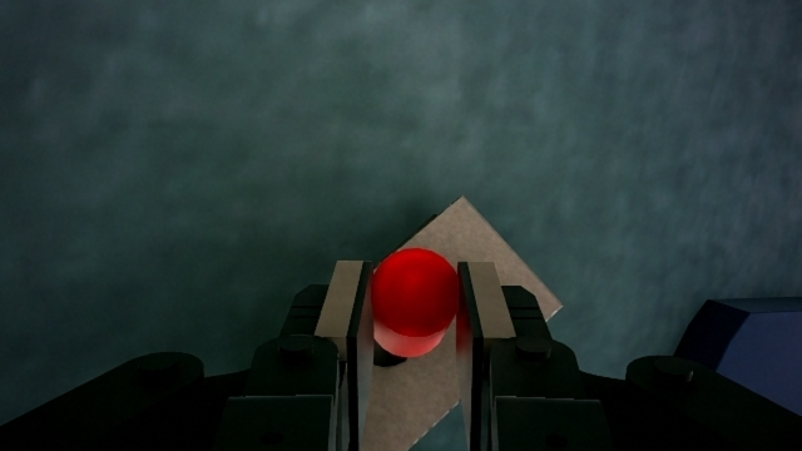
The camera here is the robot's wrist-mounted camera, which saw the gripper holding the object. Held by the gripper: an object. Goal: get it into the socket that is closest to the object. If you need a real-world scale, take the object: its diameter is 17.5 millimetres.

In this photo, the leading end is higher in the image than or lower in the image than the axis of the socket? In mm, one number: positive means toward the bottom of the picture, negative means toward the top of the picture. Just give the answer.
1
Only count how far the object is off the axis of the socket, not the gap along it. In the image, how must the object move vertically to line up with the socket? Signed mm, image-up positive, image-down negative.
+1 mm
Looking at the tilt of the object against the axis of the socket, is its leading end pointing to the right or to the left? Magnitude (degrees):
right, 4 degrees
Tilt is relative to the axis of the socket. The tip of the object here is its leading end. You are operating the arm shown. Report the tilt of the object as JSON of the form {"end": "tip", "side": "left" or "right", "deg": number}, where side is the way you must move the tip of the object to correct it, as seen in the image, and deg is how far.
{"end": "tip", "side": "left", "deg": 4}
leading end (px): [407, 319]
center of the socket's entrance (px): [385, 330]
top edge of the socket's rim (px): [385, 294]
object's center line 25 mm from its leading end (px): [415, 294]
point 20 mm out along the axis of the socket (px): [393, 317]
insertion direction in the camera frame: [-0.11, 0.27, 0.96]
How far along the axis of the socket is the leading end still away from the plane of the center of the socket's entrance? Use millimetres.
Hard to tell from nearly end-on: probably 16 to 37 mm. A look from the side would settle it.
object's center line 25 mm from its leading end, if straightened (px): [423, 298]
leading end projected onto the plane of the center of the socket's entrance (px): [396, 334]
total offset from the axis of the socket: 3 mm
